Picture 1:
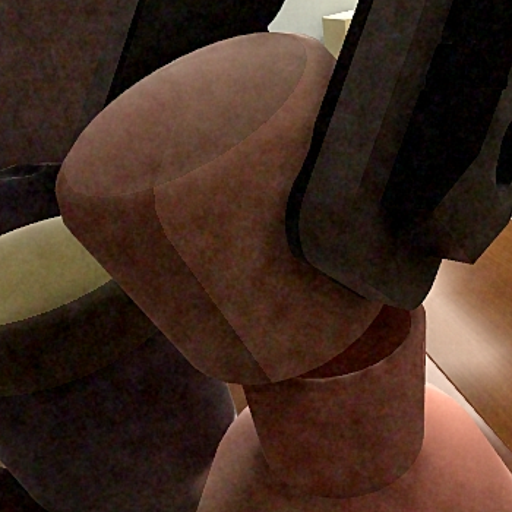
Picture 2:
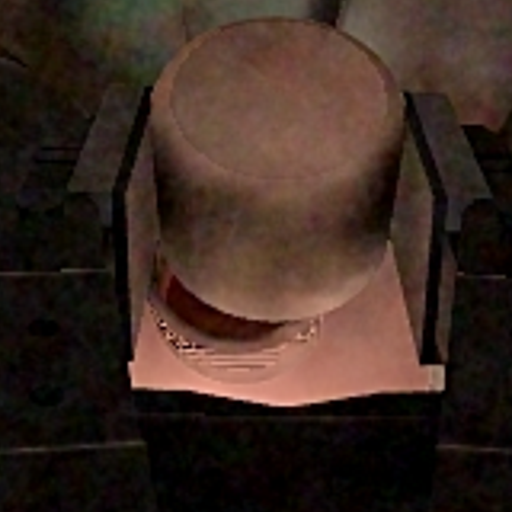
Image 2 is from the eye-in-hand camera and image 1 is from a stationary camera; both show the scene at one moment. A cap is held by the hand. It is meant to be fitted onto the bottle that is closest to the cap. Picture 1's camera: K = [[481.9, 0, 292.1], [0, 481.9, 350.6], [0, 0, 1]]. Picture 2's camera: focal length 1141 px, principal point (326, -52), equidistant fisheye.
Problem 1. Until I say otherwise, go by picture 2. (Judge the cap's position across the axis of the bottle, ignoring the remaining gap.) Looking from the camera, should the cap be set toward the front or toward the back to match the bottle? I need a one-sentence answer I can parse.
It should be set toward the front.
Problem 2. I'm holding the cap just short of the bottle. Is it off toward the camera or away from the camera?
It's off away from the camera.
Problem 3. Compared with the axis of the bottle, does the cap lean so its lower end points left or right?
Left
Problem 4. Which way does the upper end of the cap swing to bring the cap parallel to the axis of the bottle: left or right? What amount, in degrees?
Left, 2 degrees
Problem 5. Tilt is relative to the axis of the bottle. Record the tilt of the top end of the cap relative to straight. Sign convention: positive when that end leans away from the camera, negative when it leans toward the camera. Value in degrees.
17°
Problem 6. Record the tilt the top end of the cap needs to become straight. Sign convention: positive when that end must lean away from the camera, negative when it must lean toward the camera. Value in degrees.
-17°
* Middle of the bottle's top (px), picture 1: (324, 320)
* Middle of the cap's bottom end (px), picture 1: (277, 285)
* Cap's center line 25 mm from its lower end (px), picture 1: (192, 130)
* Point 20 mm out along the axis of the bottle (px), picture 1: (306, 192)
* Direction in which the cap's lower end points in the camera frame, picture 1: [0.34, 0.57, 0.75]
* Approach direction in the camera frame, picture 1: [0.16, 0.76, 0.63]
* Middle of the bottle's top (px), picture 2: (236, 255)
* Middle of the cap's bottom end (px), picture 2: (273, 223)
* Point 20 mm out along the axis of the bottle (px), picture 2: (232, 209)
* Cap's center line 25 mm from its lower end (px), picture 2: (278, 109)
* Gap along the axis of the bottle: 6 mm
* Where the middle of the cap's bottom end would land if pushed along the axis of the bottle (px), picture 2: (273, 237)
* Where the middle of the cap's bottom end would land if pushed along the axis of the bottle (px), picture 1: (285, 320)
